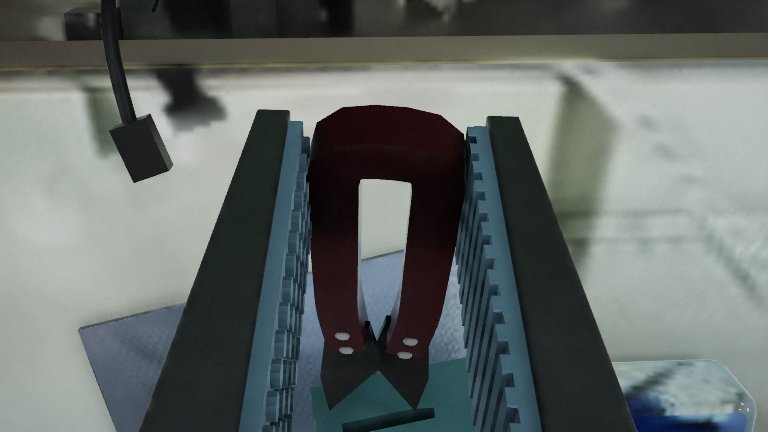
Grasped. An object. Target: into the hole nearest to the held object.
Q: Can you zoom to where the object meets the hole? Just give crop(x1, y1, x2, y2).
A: crop(270, 172, 530, 432)
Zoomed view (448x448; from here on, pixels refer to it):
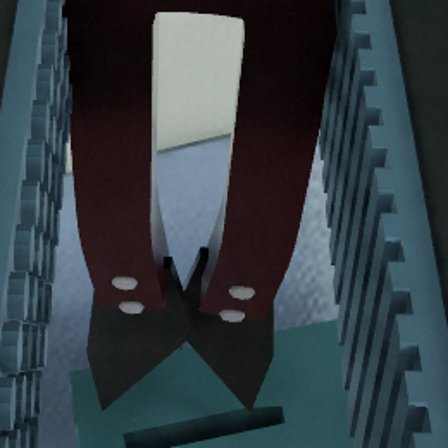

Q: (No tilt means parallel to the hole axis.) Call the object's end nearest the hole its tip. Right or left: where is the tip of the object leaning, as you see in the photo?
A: left

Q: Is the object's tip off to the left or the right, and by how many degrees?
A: The left, 4°

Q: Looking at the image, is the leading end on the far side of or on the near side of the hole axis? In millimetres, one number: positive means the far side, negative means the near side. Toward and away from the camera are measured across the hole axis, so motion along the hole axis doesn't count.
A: -1.7

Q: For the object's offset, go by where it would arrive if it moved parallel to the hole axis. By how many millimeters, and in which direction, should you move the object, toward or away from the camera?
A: 1.7 mm away from the camera

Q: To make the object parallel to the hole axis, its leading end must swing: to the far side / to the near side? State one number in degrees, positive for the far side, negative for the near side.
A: -3

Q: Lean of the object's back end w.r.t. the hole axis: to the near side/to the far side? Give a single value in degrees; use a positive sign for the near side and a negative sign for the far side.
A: 3

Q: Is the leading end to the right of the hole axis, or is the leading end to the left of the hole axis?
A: Left

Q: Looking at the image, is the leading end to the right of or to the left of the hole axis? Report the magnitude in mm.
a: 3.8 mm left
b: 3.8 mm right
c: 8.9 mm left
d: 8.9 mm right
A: a

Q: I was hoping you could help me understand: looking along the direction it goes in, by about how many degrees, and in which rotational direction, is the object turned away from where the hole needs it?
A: 10° clockwise

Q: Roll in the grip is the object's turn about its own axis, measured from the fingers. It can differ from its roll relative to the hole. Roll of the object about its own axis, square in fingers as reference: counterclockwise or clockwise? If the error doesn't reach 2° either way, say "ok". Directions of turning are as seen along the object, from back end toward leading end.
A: ok

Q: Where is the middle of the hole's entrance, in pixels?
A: [204, 428]

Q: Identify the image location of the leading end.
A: [176, 407]

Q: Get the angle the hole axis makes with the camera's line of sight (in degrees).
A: 22

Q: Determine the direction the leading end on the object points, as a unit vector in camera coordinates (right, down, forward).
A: [-0.03, 0.56, 0.83]

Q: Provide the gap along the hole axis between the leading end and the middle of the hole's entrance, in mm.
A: 13.7

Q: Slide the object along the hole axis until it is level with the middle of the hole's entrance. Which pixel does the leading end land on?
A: [181, 441]

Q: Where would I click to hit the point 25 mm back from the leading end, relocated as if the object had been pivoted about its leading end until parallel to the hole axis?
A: [167, 333]
